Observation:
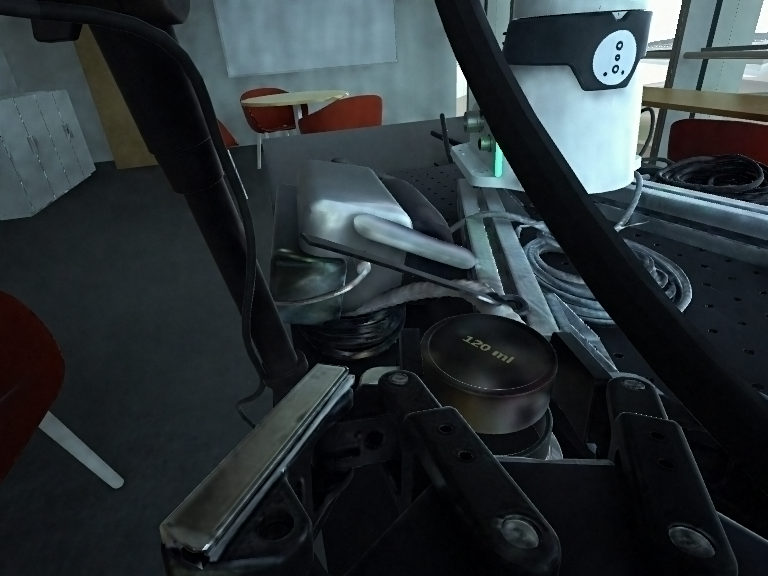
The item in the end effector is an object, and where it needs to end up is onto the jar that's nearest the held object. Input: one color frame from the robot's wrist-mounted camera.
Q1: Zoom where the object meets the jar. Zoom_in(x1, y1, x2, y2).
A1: zoom_in(300, 280, 570, 550)
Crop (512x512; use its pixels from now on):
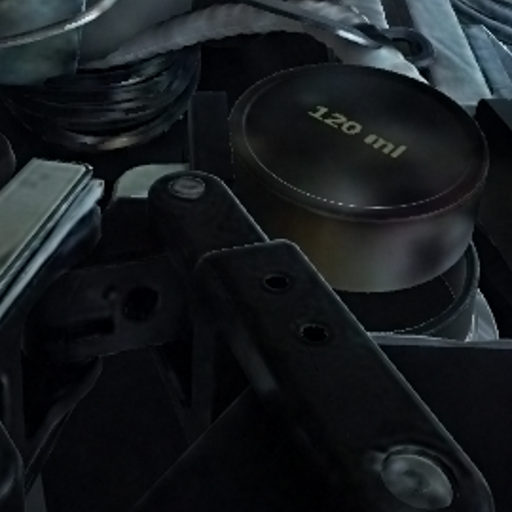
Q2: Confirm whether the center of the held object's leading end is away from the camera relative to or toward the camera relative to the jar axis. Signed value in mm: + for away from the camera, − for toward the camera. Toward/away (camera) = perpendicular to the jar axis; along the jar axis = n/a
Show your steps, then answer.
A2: Lower end at (345, 198), jar at (363, 248)
Gap along the axis ≈ 15.0 mm
Pushed straight on, it lands at (343, 255)
Its miss has a component of 9.5 px toward the camera
Scale that way ≈ 3.47 px/mm
Offset = 9.5 / 3.47 = 2.7 mm
Final answer: -2.7
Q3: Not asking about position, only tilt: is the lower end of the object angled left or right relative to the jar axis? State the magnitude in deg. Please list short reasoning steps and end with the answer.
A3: Lower end at (345, 198)
10 mm back along its center line: (352, 157)
If it were straight, that would be at (347, 158)
The difference has a component of 4.3 px right
At about 5.4 px/mm, that's 4.3 / 5.4 = 0.8 mm
Its top leans asin(0.8 / 10) = 5° that way, so its lower end points left
Final answer: left, 5°
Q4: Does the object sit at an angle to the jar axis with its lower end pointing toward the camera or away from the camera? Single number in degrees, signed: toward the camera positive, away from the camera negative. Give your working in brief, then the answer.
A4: Lower end at (345, 198)
10 mm back along its center line: (352, 157)
If it were straight, that would be at (347, 158)
The difference has a component of 0.7 px away from the camera
At about 3.25 px/mm, that's 0.7 / 3.25 = 0.2 mm
Its top leans asin(0.2 / 10) = 1° that way, so its lower end points toward the camera
Final answer: 1
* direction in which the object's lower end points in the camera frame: [-0.01, 0.88, 0.47]
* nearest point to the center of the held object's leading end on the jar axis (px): (366, 191)
